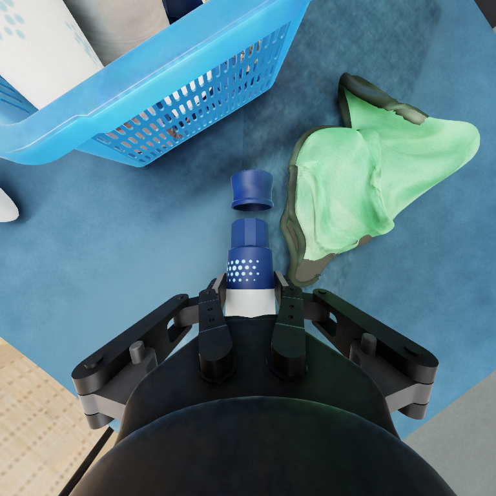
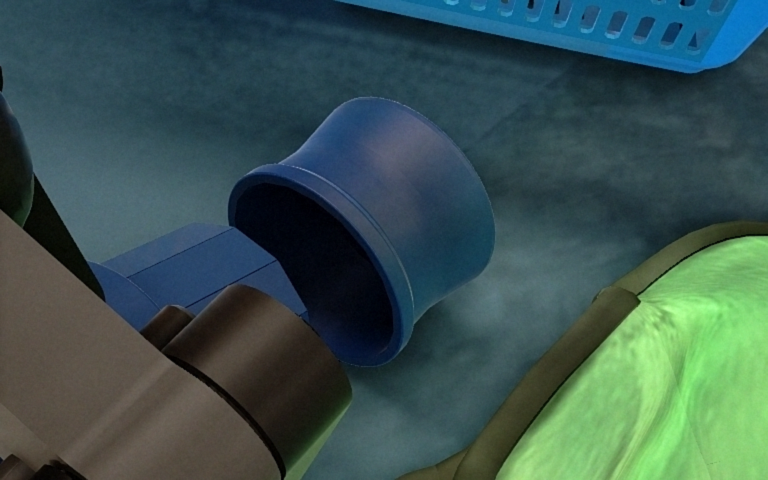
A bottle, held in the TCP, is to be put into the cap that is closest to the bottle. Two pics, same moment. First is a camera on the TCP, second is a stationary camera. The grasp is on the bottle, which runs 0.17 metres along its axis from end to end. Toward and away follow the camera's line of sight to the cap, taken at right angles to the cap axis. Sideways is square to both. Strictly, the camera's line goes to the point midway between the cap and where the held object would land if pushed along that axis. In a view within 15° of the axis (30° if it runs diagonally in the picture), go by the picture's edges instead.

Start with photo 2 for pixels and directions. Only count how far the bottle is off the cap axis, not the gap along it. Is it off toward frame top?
Yes

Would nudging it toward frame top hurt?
Yes

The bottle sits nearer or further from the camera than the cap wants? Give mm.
Further, 1.3 mm.

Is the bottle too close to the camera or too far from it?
Too far

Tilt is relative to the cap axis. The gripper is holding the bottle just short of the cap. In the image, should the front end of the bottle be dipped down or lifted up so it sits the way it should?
up

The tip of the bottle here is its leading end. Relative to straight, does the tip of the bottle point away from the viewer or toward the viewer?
away

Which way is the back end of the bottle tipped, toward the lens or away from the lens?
Toward the lens
